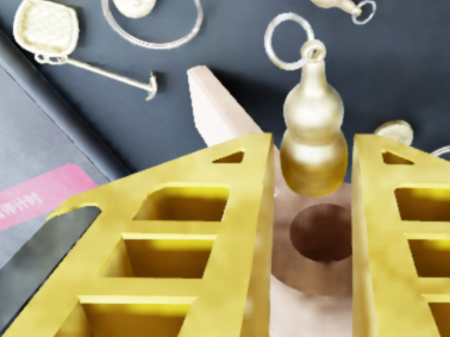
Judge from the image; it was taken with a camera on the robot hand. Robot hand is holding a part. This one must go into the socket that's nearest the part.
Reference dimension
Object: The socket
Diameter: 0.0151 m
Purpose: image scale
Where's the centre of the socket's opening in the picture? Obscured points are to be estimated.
(326, 231)
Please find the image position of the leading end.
(313, 179)
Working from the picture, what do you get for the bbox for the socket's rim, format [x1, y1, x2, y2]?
[289, 203, 363, 262]
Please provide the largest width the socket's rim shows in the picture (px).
74
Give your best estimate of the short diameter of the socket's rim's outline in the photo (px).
59
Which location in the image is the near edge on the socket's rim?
(326, 262)
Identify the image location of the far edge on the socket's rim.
(325, 203)
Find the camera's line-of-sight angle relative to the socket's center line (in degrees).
40
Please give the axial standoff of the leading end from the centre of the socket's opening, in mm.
22.3
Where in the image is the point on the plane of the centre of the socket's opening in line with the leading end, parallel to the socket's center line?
(314, 263)
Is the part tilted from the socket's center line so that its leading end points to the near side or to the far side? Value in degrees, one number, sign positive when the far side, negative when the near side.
-1
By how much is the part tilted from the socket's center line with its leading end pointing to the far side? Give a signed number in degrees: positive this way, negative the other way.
-1
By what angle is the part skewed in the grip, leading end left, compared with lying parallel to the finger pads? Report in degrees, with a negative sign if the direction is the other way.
-1
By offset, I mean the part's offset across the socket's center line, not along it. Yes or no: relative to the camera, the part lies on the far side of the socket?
No
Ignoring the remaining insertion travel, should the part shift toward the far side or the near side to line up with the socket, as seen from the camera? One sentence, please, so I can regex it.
It should shift toward the far side.
